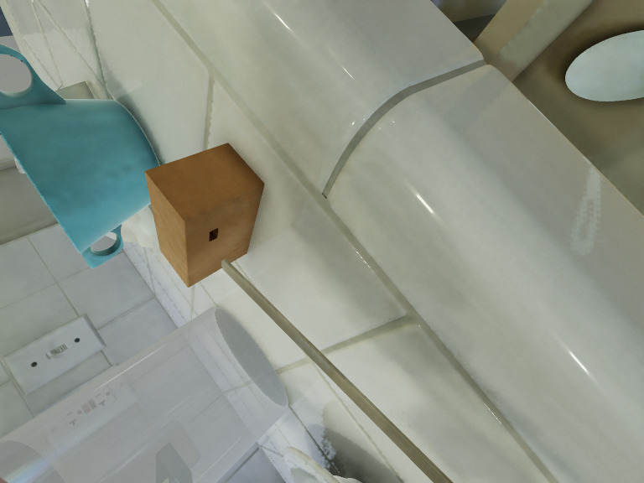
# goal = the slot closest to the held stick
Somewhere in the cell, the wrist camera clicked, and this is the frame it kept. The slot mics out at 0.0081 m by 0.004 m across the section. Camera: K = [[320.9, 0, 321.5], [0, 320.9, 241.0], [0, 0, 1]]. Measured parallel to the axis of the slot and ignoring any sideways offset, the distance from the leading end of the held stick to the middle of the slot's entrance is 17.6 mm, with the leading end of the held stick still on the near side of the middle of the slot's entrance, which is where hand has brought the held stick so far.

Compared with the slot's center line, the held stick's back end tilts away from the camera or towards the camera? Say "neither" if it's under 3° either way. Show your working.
If it were straight, the held stick would be seen about 70° from end-on
It's seen about 58° from end-on
Its back end leans 70 - 58 = 12° towards the camera, so its leading end points away from the camera
So: towards
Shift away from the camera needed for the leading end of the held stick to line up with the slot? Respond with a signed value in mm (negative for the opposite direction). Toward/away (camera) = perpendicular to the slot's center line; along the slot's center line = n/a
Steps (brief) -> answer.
Leading end at [223, 262], slot at [213, 234]
Gap along the axis ≈ 17.6 mm
Pushed straight in, it lands at [194, 226]
Its miss has a component of 17.9 px towards the camera
Scale that way ≈ 1.18 px/mm
Offset = 17.9 / 1.18 = 15.2 mm
So: 15.2
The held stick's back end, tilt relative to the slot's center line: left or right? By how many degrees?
6° right
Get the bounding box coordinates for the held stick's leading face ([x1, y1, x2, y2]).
[221, 256, 224, 268]
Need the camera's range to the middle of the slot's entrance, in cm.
13.9 cm
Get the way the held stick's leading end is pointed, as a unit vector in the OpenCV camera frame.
[-0.72, -0.58, 0.38]
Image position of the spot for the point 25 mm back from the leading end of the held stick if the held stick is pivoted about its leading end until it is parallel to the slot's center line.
[267, 318]
